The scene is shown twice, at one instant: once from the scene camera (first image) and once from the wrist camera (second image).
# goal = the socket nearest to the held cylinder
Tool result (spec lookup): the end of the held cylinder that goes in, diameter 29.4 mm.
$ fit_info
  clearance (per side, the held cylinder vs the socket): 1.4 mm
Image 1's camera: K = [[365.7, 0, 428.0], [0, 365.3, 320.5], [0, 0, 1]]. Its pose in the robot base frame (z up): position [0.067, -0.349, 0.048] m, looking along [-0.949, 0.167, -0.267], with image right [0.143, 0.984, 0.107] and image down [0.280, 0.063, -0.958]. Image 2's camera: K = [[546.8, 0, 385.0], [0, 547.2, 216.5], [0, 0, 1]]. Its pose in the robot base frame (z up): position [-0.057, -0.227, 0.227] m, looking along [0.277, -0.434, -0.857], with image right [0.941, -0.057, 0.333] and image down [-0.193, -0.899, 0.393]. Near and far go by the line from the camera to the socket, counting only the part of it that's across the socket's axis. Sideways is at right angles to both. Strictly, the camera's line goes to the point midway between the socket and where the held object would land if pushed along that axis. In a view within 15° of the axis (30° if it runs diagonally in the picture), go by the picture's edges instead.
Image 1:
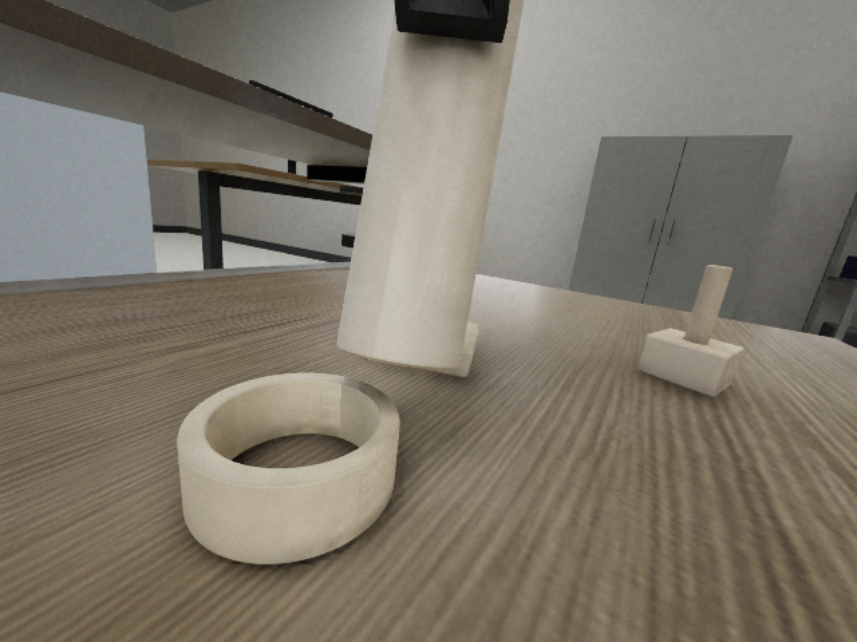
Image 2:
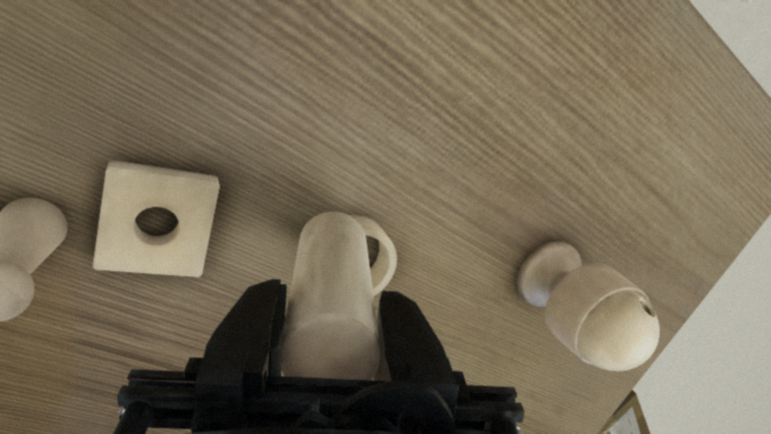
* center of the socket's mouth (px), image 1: [299, 413]
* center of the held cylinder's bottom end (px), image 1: [398, 357]
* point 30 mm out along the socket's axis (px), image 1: [301, 266]
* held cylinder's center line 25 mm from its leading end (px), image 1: [416, 253]
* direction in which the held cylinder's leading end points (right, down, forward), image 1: [-0.17, 0.99, 0.01]
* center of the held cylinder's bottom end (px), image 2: [333, 242]
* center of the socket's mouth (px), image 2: [357, 266]
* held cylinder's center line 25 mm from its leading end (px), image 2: [332, 265]
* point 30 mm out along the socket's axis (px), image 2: [377, 299]
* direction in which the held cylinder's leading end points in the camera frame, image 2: [-0.08, -0.33, 0.94]
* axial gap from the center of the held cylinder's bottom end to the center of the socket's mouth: 8.5 mm
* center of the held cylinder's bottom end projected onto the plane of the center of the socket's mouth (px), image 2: [328, 234]
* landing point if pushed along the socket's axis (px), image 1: [395, 389]
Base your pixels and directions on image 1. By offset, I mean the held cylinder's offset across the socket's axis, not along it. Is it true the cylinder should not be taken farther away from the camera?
Yes
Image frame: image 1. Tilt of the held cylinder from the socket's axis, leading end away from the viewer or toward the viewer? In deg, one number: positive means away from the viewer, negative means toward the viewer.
-14
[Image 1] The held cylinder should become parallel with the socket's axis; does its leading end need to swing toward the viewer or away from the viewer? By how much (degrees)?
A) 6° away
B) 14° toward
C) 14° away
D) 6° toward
C
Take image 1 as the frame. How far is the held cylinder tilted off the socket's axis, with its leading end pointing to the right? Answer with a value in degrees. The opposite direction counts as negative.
-6
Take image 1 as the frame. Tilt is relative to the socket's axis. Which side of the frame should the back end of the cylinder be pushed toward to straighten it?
Left
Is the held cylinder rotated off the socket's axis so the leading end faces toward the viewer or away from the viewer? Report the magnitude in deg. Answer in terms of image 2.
11° away
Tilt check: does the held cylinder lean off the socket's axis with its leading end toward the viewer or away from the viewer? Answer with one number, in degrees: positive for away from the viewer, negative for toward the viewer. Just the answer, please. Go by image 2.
+11
